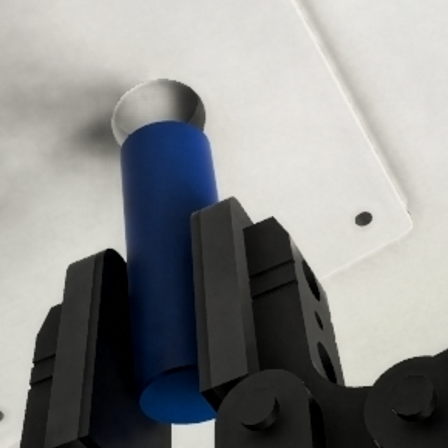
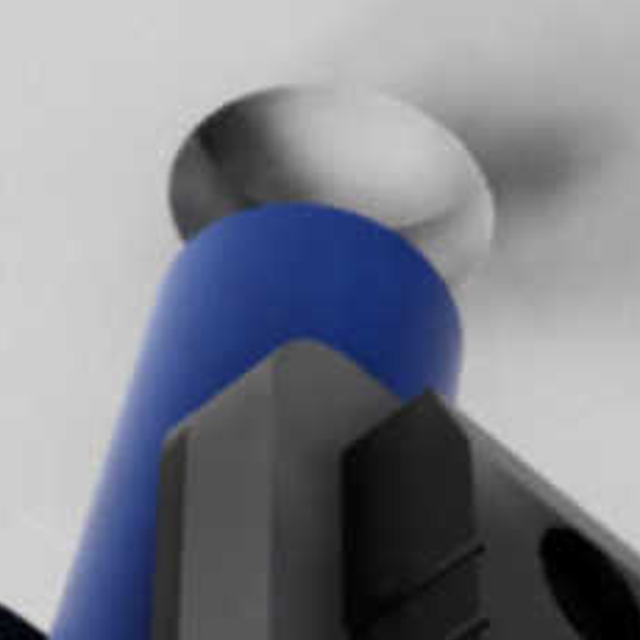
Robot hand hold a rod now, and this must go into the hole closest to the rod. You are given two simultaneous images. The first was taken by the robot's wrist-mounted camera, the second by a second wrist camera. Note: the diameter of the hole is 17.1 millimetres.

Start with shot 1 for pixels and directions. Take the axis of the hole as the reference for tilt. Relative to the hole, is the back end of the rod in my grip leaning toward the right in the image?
No

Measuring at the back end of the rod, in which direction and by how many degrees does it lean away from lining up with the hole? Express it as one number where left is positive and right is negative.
+5.8°

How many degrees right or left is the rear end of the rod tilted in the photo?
5.8° left.

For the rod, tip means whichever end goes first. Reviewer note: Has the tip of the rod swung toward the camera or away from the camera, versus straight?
The tip has swung 12.0° toward the camera.

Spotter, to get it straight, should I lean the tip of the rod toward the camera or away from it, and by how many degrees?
Away from the camera, 12.0°
